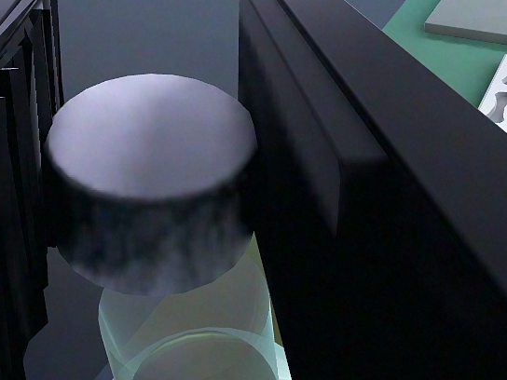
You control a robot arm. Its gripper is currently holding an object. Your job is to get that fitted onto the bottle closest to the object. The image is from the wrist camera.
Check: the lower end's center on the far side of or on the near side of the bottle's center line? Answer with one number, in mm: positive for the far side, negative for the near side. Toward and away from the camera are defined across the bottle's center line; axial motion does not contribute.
3.2

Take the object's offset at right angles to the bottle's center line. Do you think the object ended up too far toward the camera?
No

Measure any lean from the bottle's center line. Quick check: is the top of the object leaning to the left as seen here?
No.

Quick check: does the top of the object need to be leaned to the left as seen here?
Yes.

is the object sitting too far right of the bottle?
no

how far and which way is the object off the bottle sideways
1.6 mm left

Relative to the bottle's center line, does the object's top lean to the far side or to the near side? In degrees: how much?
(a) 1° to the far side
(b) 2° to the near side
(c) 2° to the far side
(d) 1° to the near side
b

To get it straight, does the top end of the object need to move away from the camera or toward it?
Away

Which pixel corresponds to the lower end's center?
(153, 218)

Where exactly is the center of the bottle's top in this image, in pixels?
(182, 299)

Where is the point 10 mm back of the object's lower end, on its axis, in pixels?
(151, 153)

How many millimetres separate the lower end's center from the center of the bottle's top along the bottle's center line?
11.4 mm

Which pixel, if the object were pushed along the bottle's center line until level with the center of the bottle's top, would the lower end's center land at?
(166, 282)

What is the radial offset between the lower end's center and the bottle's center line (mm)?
3.6
